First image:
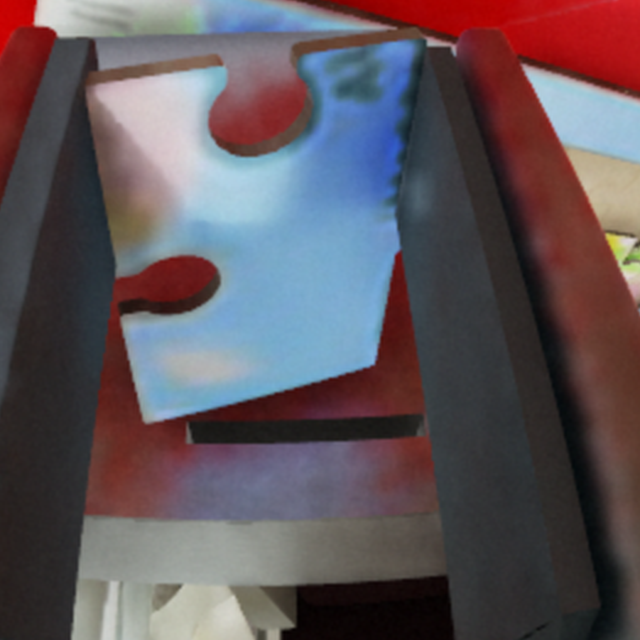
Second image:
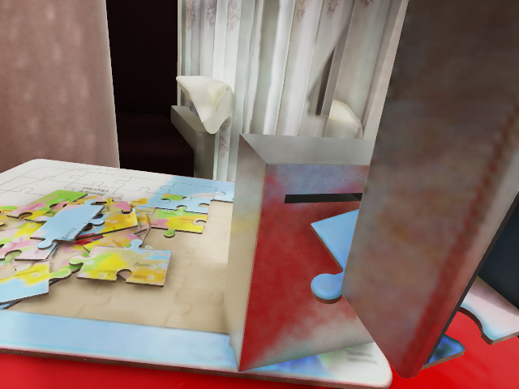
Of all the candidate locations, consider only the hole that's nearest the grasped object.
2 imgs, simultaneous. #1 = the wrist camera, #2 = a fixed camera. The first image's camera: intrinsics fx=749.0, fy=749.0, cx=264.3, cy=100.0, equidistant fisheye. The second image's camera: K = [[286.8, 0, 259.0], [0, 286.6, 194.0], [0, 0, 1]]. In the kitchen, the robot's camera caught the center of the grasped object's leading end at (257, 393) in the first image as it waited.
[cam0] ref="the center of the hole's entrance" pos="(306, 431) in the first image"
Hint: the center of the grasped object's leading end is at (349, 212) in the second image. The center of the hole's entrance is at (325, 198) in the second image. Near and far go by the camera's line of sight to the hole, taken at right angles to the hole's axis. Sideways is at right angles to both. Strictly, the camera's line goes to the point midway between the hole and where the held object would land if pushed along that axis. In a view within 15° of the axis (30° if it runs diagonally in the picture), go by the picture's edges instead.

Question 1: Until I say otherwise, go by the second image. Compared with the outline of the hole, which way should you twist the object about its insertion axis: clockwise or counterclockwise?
Twist it clockwise.
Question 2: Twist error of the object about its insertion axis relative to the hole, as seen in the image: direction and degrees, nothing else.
counterclockwise 16°
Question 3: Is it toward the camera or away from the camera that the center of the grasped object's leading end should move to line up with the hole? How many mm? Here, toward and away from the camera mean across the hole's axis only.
6.1 mm toward
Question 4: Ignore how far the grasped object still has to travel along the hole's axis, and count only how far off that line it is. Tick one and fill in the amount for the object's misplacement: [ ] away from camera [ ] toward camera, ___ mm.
Away from camera, 6.1 mm
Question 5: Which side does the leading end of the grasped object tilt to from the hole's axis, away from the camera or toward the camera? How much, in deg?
0°
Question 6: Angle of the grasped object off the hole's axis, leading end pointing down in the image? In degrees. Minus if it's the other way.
-5
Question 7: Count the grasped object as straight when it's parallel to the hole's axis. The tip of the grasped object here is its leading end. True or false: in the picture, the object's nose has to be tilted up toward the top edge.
False
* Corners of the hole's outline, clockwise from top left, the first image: (187, 420), (423, 413), (426, 436), (185, 443)
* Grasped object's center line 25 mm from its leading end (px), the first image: (262, 265)
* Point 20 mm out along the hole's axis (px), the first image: (309, 356)
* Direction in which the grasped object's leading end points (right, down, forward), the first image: [-0.02, 0.80, 0.60]
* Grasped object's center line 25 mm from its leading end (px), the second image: (395, 262)
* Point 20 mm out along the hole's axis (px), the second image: (357, 228)
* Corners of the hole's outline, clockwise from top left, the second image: (285, 194), (363, 192), (360, 201), (284, 203)
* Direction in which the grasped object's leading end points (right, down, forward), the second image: [-0.23, -0.49, 0.84]
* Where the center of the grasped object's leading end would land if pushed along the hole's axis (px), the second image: (338, 202)
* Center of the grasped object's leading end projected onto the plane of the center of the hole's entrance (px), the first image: (259, 418)
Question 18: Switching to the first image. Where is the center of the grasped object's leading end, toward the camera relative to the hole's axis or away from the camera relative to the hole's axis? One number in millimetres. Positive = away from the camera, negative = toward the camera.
2.0
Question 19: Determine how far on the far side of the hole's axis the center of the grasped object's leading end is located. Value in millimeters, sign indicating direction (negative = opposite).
2.0
